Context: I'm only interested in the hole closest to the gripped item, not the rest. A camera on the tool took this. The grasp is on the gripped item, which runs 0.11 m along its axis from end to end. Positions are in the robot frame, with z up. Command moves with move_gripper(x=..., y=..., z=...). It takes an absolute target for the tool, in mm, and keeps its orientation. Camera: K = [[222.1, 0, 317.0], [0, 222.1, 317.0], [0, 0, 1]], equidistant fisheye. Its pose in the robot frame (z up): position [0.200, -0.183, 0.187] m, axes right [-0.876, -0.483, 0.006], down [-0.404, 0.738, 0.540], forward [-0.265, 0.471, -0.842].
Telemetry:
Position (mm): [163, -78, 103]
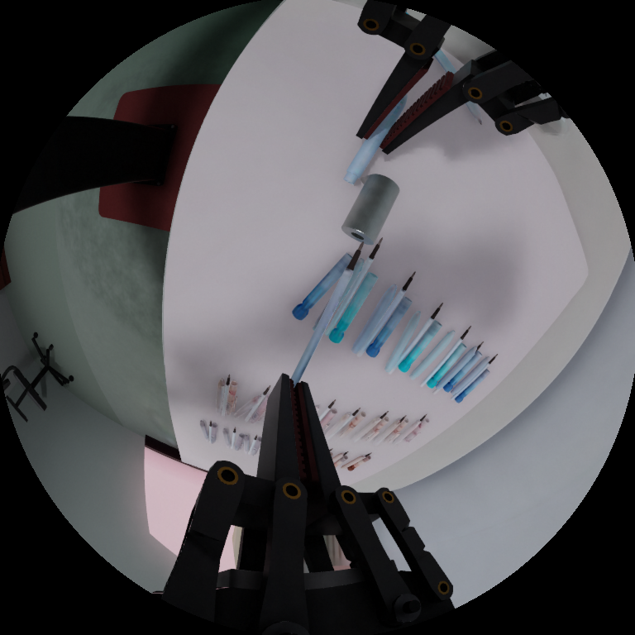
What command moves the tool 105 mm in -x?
move_gripper(x=58, y=-78, z=103)
